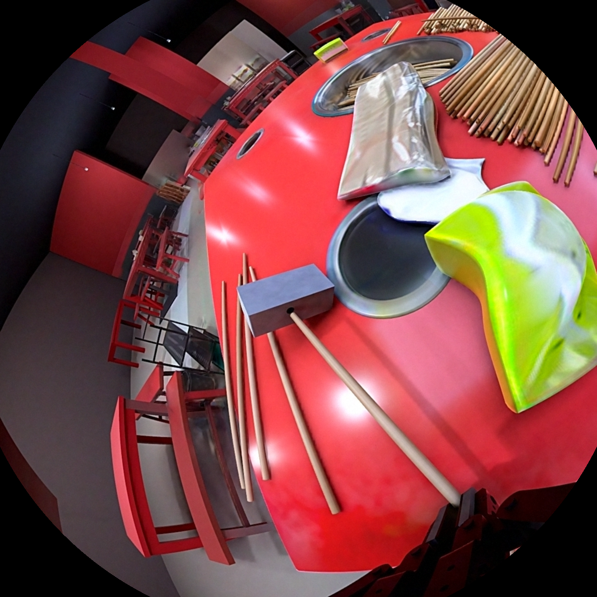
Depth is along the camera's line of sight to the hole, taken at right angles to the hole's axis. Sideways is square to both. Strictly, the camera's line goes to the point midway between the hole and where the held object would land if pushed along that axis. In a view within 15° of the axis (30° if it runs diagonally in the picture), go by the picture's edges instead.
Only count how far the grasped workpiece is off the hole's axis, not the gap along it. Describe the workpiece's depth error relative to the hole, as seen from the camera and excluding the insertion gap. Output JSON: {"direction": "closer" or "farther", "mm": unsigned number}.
{"direction": "closer", "mm": 2.0}
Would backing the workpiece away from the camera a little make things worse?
No
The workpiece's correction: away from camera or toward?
Away from the camera.
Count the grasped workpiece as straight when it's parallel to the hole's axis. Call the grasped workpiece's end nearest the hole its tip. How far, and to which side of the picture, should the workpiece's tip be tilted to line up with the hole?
6° to the right
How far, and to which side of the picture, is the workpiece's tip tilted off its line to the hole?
6° to the left
